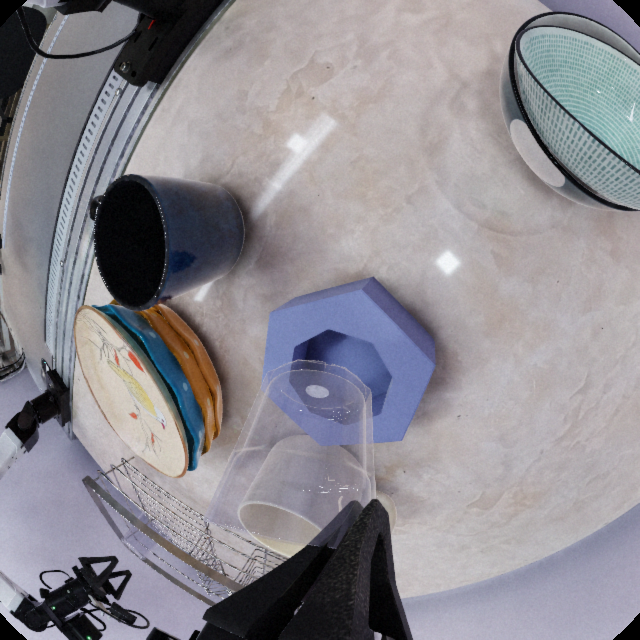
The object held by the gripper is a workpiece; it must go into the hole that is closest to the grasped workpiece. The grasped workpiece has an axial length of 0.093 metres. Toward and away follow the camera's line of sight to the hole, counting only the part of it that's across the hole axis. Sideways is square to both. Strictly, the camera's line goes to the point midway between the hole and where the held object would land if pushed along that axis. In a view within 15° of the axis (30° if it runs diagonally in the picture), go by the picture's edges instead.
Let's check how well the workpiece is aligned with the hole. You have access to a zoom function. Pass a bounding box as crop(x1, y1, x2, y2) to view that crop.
crop(80, 180, 470, 570)
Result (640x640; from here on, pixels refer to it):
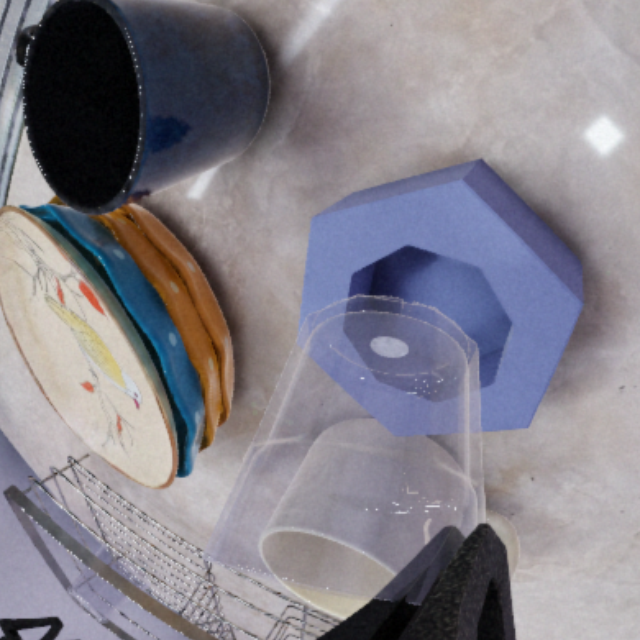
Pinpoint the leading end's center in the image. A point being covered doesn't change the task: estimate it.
[390, 341]
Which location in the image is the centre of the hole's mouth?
[423, 330]
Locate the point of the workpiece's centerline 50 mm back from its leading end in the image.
[366, 469]
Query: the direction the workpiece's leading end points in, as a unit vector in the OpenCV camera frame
[0.15, -0.71, 0.69]
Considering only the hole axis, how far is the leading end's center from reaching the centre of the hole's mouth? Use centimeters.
1.4 cm
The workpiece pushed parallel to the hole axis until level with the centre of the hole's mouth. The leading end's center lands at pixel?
[402, 324]
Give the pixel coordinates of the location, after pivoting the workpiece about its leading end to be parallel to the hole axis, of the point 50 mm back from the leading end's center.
[333, 425]
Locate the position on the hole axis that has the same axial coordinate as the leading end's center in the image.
[413, 348]
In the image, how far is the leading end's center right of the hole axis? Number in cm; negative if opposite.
-0.9
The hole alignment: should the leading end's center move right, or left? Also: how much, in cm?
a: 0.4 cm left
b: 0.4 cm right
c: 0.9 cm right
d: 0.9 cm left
c
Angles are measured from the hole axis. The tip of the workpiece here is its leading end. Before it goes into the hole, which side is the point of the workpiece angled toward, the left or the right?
It's angled toward the left.
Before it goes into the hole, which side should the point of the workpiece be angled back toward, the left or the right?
It should be angled back toward the right.
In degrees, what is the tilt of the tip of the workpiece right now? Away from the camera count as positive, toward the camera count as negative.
-20°
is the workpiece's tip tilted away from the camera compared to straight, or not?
no
